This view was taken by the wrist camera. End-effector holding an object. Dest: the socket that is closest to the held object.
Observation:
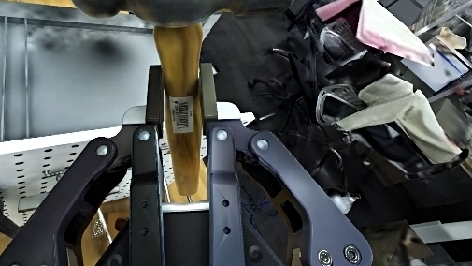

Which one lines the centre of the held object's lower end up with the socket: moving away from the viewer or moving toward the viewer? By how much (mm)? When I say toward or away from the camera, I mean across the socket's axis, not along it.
toward, 4 mm
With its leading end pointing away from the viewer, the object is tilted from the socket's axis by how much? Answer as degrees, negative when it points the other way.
23
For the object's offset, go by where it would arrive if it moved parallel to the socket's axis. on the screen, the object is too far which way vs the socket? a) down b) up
a
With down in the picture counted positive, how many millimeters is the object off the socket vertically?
3 mm
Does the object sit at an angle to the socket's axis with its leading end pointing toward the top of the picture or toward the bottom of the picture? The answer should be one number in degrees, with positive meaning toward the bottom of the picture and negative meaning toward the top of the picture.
13
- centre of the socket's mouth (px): (123,224)
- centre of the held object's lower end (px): (187,187)
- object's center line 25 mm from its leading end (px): (187,181)
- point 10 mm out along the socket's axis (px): (124,223)
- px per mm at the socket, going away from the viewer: 0.5
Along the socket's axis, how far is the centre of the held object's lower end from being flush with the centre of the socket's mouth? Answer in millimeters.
Unclear at this size: about 260 to 327 mm. A closer look would settle it.
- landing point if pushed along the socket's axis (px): (125,224)
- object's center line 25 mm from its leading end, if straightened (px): (196,181)
